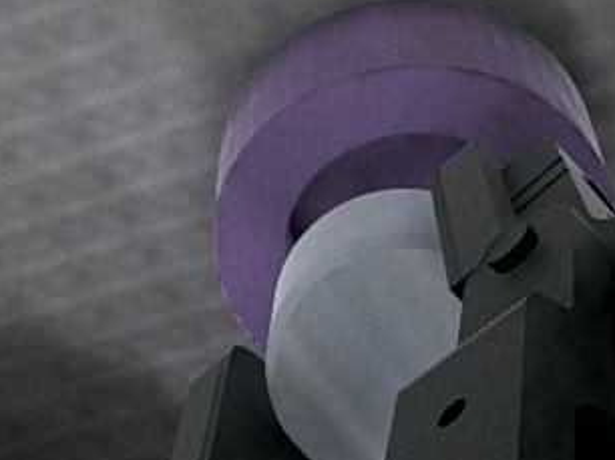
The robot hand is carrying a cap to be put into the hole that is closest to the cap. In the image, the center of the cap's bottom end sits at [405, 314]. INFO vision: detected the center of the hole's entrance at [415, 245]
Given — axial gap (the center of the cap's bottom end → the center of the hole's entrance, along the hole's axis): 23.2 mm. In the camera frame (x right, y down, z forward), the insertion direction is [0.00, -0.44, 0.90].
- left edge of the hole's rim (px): [285, 258]
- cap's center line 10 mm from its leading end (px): [407, 349]
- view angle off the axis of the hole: 34°
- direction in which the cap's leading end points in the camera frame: [0.04, -0.20, 0.98]
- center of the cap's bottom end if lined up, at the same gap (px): [427, 354]
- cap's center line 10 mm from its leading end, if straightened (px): [410, 368]
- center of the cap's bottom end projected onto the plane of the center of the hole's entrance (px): [395, 208]
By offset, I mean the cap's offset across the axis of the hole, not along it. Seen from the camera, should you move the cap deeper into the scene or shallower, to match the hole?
Deeper
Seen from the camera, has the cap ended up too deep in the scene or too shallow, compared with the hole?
Too shallow
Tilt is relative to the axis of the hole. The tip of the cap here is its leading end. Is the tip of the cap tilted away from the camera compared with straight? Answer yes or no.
yes
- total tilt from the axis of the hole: 14°
